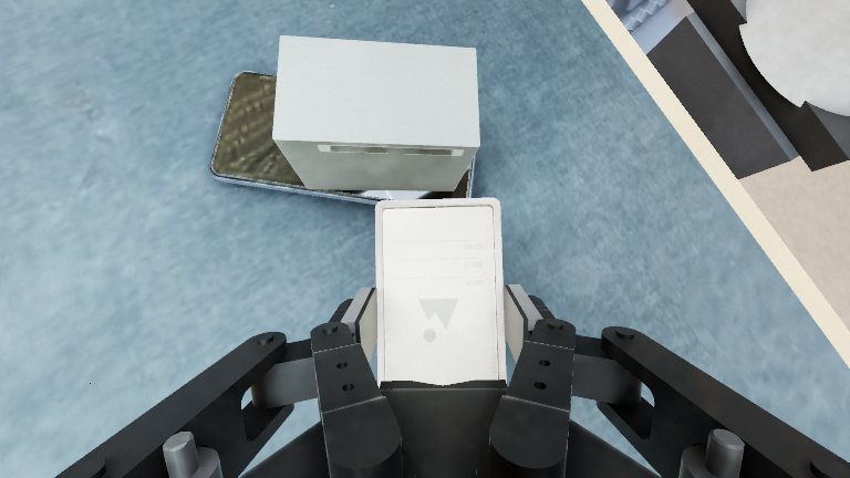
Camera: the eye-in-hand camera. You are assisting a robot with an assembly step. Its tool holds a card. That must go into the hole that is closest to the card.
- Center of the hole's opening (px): (392, 150)
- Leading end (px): (437, 199)
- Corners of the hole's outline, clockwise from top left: (327, 145), (454, 149), (452, 155), (329, 151)
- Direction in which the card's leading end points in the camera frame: [-0.02, -1.00, 0.05]
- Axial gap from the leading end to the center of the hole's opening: 24 mm
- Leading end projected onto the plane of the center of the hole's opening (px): (436, 149)

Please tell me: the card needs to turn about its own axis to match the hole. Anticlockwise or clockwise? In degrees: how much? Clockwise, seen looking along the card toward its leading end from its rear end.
Clockwise, 8.1 degrees

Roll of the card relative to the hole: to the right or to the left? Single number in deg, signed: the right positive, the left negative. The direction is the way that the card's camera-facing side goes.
-8.1

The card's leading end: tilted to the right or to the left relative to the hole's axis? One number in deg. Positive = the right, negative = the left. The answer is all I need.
-0.9

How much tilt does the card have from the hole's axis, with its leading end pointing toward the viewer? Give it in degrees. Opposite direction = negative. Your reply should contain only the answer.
7.6
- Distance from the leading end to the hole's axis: 20 mm
